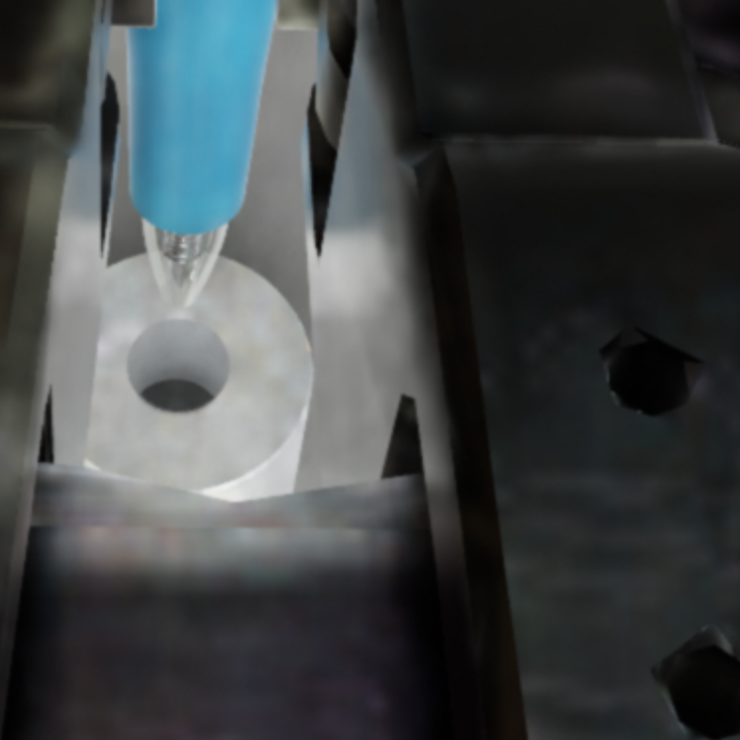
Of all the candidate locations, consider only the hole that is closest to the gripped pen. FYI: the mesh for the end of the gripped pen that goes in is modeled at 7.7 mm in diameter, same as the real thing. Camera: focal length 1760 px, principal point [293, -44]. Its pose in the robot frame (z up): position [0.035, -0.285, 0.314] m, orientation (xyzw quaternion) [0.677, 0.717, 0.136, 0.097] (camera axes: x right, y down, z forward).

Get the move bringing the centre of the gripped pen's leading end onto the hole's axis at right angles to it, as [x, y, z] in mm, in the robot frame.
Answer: [1.3, 0.2, 2.2]

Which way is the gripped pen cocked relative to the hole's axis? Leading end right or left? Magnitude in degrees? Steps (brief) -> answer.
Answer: Leading end at [180, 291]
30 mm back along its center line: [196, 63]
If it were straight, that would be at [191, 97]
The difference has a component of 3.4 px right
At about 12.73 px/mm, that's 3.4 / 12.73 = 0.3 mm
Its back end leans asin(0.3 / 30) = 1° that way, so its leading end points left
Answer: 1 degree left

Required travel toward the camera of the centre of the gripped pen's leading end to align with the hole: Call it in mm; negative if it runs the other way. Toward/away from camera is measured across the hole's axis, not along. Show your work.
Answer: Leading end at [180, 291], hole at [178, 364]
Gap along the axis ≈ 9.1 mm
Pushed straight in, it lands at [177, 340]
Its miss has a component of 24.2 px away from the camera
Scale that way ≈ 9.61 px/mm
Offset = 24.2 / 9.61 = 2.5 mm
Answer: 2.5

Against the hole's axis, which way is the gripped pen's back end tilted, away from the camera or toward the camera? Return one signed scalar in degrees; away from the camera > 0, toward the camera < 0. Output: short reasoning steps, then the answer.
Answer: If it were straight, the gripped pen would be seen about 30° from end-on
It's seen about 36° from end-on
Its back end leans 36 - 30 = 6° away from the camera, so its leading end points toward the camera
Answer: 6

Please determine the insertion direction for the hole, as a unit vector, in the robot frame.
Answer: [0.86, 0.00, -0.51]

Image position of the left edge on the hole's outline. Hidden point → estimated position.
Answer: [126, 362]

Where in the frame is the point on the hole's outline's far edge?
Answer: [181, 318]

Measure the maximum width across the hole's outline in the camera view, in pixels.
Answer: 103

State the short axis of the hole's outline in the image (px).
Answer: 93

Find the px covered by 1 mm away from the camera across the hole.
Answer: 9.7

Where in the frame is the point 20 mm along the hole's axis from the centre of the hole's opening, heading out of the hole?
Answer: [185, 253]

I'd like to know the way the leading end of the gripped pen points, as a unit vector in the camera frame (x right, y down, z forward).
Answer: [-0.09, 0.73, 0.68]

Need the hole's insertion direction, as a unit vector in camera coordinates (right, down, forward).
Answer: [-0.08, 0.65, 0.76]
